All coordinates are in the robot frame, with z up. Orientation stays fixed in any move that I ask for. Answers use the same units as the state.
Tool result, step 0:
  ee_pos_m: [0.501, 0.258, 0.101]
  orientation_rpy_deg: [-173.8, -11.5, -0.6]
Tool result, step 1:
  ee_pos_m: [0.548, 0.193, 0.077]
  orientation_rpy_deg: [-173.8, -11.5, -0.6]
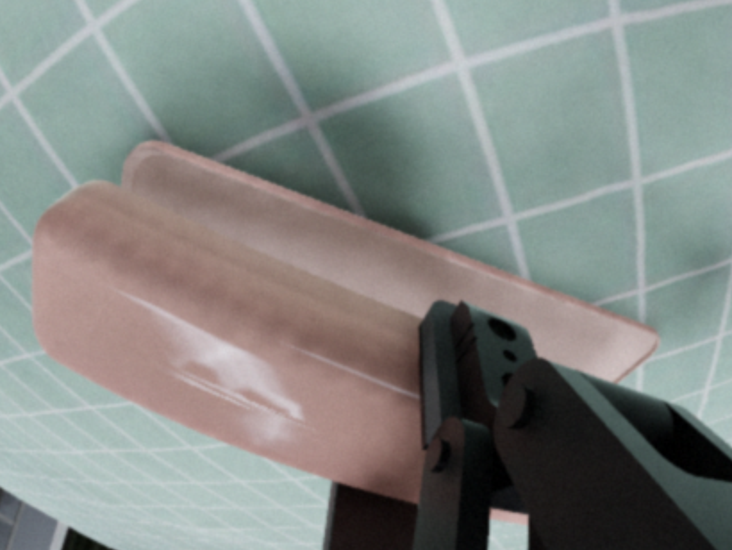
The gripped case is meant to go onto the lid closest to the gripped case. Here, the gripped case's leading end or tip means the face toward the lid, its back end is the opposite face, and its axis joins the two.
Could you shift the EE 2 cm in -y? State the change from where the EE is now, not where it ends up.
[0.000, -0.020, 0.000]

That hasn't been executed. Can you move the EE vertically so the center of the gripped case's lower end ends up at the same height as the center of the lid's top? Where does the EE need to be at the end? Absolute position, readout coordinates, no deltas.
[0.548, 0.193, 0.041]

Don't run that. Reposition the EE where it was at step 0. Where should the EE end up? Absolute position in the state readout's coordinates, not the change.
[0.501, 0.258, 0.101]
